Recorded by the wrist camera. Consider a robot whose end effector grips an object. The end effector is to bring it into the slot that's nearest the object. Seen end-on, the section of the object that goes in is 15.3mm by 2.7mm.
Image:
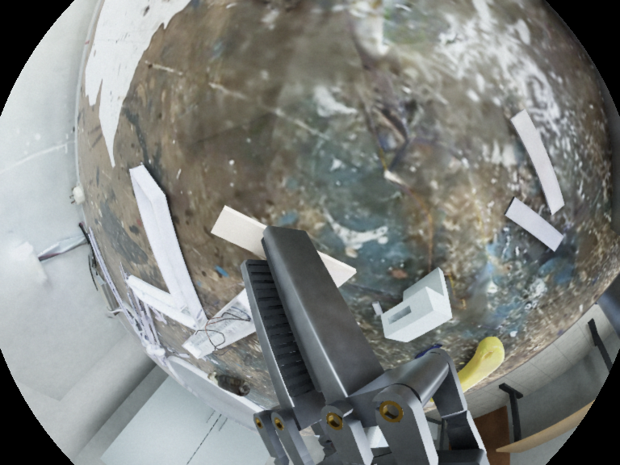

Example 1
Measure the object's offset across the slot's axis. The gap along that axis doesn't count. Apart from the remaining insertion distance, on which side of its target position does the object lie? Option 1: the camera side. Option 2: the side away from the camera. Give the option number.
2
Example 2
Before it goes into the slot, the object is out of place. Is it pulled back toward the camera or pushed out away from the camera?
Pushed out
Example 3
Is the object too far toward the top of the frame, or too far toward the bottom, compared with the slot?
Too far toward the top
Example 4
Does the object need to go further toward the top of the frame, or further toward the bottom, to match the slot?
Further toward the bottom
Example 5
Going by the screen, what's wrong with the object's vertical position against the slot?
It's high
